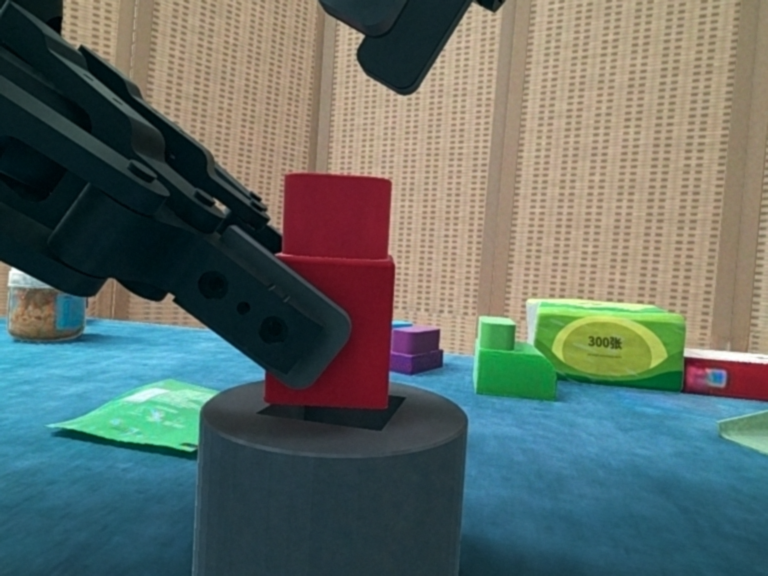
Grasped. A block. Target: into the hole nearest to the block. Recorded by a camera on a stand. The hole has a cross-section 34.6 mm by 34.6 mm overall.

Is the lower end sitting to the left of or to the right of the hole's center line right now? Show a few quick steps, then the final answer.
Lower end at (331, 385), hole at (337, 404)
Gap along the axis ≈ 6.2 mm
Pushed straight in, it lands at (330, 407)
Its miss has a component of 7.1 px to the left
Scale that way ≈ 3.46 px/mm
Offset = 7.1 / 3.46 = 2.1 mm
=> Left
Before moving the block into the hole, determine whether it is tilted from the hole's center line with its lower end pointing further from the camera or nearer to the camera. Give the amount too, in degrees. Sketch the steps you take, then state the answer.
If it were straight, the block would be seen about 76° from end-on
It's seen about 71° from end-on
Its upper end leans 76 - 71 = 5° nearer to the camera, so its lower end points further from the camera
=> 5 degrees further
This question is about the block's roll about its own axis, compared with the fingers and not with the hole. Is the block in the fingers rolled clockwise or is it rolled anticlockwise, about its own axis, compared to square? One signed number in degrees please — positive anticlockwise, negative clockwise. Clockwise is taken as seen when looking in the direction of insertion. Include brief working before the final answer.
Across its lower end, its midline runs from (276, 382) to (386, 388)
Square in the fingers, that would run from (276, 383) to (386, 388)
So it's rolled about 1° clockwise
=> -1
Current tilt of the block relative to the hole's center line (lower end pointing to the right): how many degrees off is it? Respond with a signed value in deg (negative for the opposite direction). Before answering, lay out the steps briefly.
Lower end at (331, 385)
50 mm back along its center line: (339, 208)
If it were straight, that would be at (341, 210)
The difference has a component of 2.4 px to the left
At about 3.62 px/mm, that's 2.4 / 3.62 = 0.7 mm
Its upper end leans asin(0.7 / 50) = 1° that way, so its lower end points to the right
=> 1
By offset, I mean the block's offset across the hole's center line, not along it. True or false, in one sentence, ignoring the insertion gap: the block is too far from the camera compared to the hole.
False, it is not too far from the camera.
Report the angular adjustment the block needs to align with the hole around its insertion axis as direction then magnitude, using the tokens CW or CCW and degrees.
CW 14
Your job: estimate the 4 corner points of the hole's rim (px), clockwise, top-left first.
(254, 413), (305, 384), (406, 397), (381, 431)
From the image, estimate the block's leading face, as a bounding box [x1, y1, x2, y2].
[263, 366, 387, 409]
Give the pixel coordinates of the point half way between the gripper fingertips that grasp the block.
(317, 324)
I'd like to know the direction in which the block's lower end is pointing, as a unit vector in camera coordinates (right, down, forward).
[-0.05, 0.99, 0.13]
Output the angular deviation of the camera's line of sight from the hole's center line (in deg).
74
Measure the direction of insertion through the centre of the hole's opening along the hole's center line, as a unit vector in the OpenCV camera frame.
[-0.06, 1.00, 0.03]
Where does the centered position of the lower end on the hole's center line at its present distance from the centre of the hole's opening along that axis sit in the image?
(339, 383)
